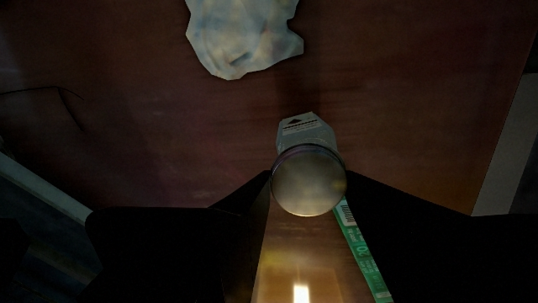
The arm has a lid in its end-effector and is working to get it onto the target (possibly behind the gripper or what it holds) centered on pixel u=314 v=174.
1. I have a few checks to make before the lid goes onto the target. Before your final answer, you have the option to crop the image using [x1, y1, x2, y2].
[240, 100, 370, 230]
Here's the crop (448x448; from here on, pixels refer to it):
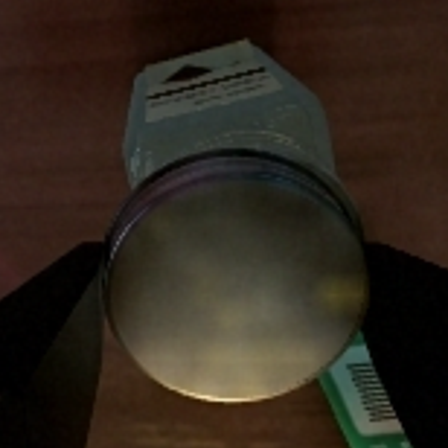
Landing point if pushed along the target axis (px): (225, 262)
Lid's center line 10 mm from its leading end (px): (233, 296)
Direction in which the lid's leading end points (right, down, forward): [0.08, -0.35, 0.93]
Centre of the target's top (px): (254, 257)
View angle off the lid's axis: 30°
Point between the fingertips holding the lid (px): (213, 271)
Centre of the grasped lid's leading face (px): (226, 266)
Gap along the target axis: 1.5 mm
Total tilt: 0°
